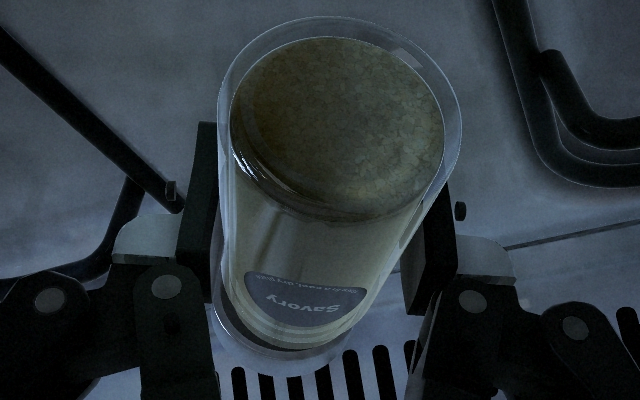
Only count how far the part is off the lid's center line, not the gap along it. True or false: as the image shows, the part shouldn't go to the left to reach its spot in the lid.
False
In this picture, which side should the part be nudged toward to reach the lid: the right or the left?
It should be nudged toward the left.
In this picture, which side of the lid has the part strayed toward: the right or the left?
It has strayed toward the right.
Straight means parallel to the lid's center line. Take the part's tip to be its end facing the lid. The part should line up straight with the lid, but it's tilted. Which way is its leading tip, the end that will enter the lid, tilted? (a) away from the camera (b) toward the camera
a
